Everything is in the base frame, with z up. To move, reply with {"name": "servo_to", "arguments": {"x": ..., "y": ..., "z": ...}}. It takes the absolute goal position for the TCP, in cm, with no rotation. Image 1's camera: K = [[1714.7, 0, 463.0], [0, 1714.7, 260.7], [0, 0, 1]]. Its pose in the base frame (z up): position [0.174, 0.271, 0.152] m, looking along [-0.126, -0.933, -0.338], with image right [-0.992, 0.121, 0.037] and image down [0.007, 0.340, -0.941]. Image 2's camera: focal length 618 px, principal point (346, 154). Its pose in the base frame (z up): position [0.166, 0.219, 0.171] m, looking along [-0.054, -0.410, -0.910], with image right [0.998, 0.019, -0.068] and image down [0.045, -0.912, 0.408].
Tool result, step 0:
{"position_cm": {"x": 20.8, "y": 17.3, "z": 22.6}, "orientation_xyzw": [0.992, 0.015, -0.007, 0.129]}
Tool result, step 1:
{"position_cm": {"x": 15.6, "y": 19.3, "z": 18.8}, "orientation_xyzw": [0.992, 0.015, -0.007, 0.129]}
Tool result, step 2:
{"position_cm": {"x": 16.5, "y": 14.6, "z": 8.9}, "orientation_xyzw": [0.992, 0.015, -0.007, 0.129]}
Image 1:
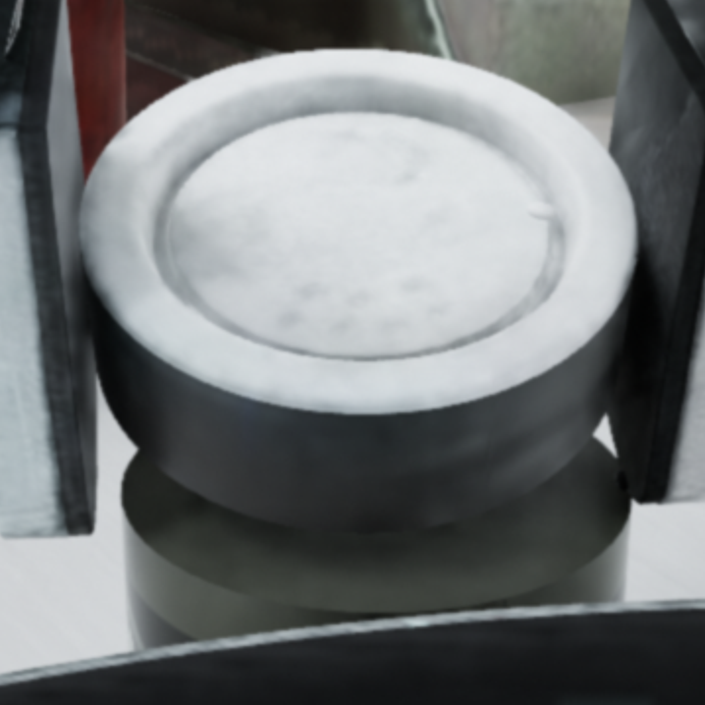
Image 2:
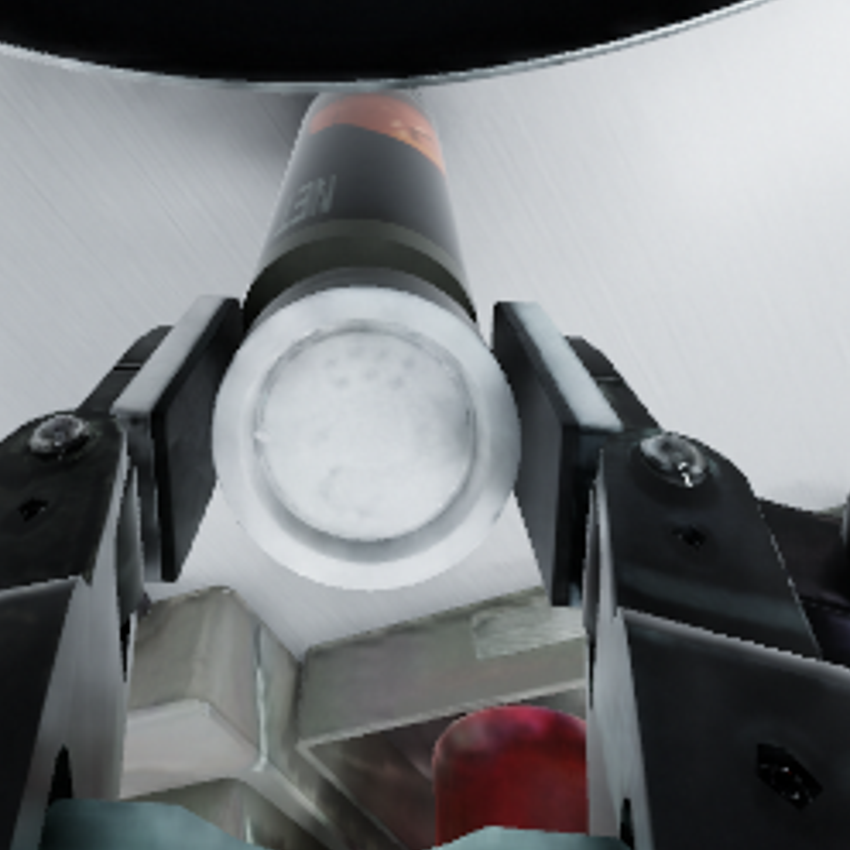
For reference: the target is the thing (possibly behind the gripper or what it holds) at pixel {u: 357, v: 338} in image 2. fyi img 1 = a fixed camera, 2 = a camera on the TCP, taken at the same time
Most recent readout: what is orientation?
[0.992, 0.015, -0.007, 0.129]
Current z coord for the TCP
8.9
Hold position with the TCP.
{"name": "servo_to", "arguments": {"x": 16.5, "y": 14.6, "z": 8.9}}
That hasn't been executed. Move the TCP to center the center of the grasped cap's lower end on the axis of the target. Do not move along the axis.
{"name": "servo_to", "arguments": {"x": 16.3, "y": 14.7, "z": 8.9}}
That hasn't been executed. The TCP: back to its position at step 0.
{"name": "servo_to", "arguments": {"x": 20.8, "y": 17.3, "z": 22.6}}
